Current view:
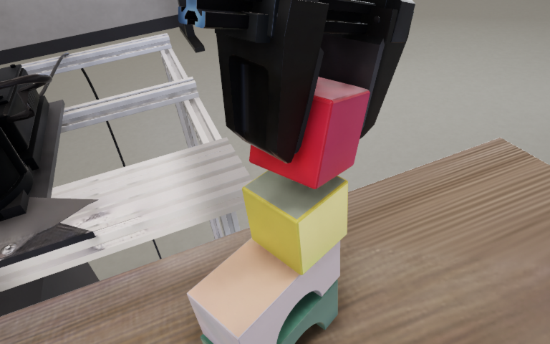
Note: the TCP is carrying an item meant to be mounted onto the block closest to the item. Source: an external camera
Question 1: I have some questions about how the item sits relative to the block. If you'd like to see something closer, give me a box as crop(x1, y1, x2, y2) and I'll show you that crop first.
crop(160, 30, 390, 260)
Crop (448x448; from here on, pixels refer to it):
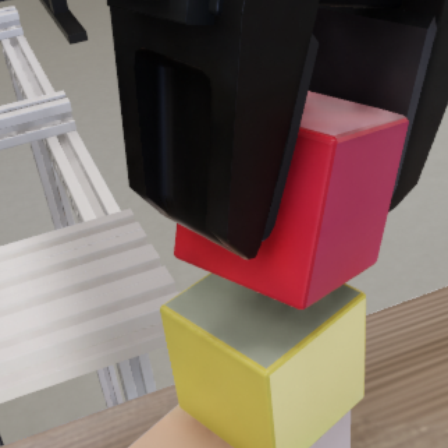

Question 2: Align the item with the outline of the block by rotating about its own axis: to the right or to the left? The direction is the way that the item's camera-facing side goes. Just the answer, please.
Left

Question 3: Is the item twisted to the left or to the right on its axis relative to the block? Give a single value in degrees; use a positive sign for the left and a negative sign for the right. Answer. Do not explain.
-10

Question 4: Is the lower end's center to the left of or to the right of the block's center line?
Right

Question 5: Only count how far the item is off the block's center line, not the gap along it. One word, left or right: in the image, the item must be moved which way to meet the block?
left

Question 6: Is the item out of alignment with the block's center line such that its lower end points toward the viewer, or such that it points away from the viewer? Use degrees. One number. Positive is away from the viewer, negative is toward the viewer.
-13

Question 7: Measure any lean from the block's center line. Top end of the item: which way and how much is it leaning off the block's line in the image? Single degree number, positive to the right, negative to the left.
13°

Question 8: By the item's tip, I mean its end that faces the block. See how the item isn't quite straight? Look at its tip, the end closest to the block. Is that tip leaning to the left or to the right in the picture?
Left

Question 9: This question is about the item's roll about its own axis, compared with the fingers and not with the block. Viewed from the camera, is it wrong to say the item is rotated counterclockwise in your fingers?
No

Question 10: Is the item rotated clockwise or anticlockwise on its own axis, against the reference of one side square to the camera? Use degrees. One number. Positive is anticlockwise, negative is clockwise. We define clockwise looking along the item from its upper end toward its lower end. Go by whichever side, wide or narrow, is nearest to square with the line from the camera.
-28

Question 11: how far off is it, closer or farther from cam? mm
farther, 2.6 mm

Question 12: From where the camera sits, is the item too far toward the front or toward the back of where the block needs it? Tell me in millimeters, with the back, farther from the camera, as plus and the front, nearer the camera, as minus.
+2.6 mm
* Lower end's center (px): [278, 261]
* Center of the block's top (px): [261, 298]
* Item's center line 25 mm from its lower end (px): [299, 134]
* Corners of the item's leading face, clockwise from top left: [171, 258], [259, 221], [377, 264], [302, 313]
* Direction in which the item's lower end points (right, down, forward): [-0.12, 0.90, 0.42]
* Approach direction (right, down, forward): [0.10, 0.79, 0.61]
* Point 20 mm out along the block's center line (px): [253, 213]
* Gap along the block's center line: 6.8 mm
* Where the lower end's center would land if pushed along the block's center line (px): [280, 289]
